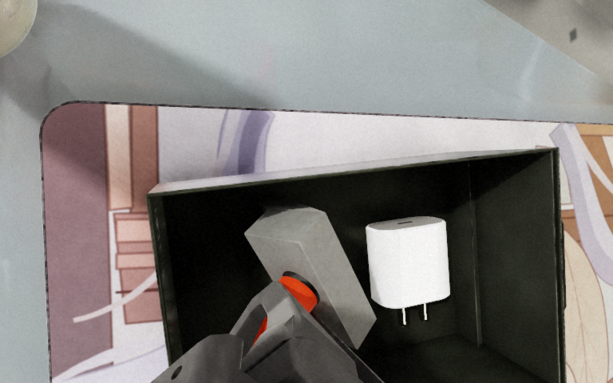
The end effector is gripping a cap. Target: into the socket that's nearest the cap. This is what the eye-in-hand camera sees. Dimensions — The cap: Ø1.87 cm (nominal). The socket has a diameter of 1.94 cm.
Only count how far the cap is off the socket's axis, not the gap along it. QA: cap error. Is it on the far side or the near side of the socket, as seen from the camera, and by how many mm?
Far side, 2.7 mm
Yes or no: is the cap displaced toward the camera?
No
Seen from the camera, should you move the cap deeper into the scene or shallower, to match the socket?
Shallower
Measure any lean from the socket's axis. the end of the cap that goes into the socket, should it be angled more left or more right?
right
